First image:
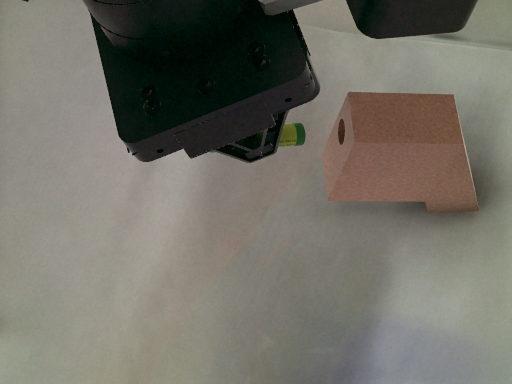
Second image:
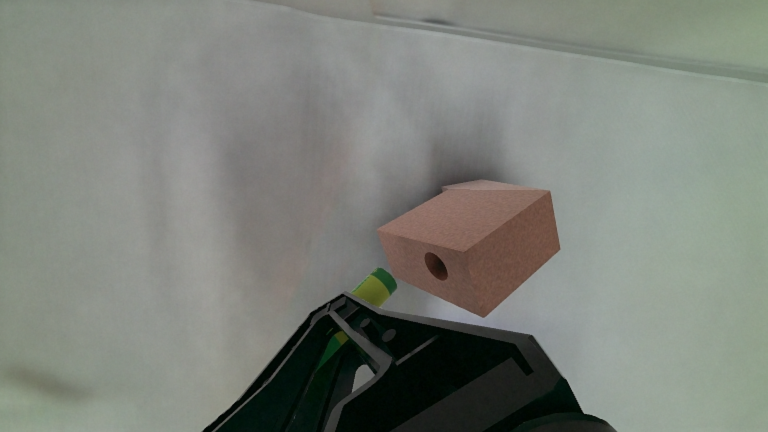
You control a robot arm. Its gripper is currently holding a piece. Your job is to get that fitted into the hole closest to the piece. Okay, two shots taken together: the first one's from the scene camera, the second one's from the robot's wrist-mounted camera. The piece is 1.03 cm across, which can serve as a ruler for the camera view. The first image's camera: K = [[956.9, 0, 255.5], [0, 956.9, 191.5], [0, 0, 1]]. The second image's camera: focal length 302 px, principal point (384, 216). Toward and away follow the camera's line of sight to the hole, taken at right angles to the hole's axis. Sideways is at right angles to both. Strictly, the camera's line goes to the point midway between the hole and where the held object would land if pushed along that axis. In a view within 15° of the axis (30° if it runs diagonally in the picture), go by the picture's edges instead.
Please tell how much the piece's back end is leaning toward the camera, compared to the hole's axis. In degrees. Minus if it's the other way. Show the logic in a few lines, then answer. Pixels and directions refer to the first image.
If it were straight, the piece would be seen about 77° from end-on
It's seen about 68° from end-on
Its back end leans 77 - 68 = 9° toward the camera, so its leading end points away from the camera
=> 9

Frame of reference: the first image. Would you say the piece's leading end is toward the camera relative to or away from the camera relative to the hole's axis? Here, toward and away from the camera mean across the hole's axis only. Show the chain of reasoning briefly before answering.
The first image: leading end at (303, 133), hole at (341, 131)
The second image: leading end at (388, 275), hole at (435, 266)
Let g be the gap along the axis, d the offset away from the first image's camera, and s the offset downward in the first image
s ≈ 1.2 mm
In the first image it looks 16.4 mm out along the axis: 0.97 g + 0.26 d = 16.4
In the second image it looks -6.5 mm across the axis (down is positive): -0.91 d + 0.42 s = -6.5
Solving: g = 14.8 mm, d = 7.7 mm
=> away

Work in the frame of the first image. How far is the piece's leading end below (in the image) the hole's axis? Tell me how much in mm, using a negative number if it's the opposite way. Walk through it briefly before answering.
Leading end at (303, 133), hole at (341, 131)
Gap along the axis ≈ 15.0 mm
Pushed straight in, it lands at (336, 134)
Its miss has a component of 2.8 px down in the image
Scale that way ≈ 2.29 px/mm
Offset = 2.8 / 2.29 = 1.2 mm
=> 1.2
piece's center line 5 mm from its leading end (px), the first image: (293, 134)
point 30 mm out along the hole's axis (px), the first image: (273, 130)
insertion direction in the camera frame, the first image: [0.99, 0.01, 0.17]
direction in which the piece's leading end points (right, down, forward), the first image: [0.94, -0.09, 0.33]
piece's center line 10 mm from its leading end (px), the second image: (369, 295)
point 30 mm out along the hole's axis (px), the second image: (366, 314)
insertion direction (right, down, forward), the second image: [0.79, -0.42, 0.45]
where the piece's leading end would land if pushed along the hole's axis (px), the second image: (420, 255)

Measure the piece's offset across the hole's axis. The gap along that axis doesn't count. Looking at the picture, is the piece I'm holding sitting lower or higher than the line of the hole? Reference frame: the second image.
higher
